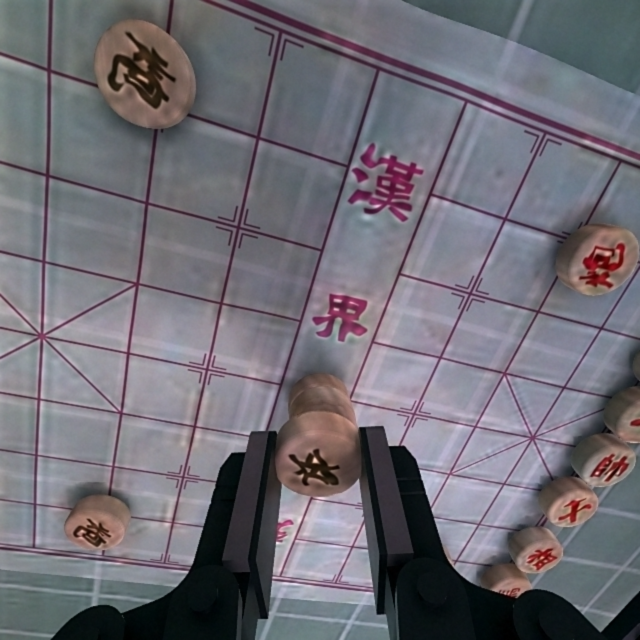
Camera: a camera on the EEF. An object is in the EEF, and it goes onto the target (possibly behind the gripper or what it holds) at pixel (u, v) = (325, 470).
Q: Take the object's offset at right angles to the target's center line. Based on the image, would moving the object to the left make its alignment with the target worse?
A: Yes
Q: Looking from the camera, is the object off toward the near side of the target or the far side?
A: Near side
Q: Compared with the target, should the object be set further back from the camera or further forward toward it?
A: Further back
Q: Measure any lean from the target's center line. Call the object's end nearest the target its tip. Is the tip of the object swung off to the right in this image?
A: Yes.
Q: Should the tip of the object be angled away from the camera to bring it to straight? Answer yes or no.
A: yes
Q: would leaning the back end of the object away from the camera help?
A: no
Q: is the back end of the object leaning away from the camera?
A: yes
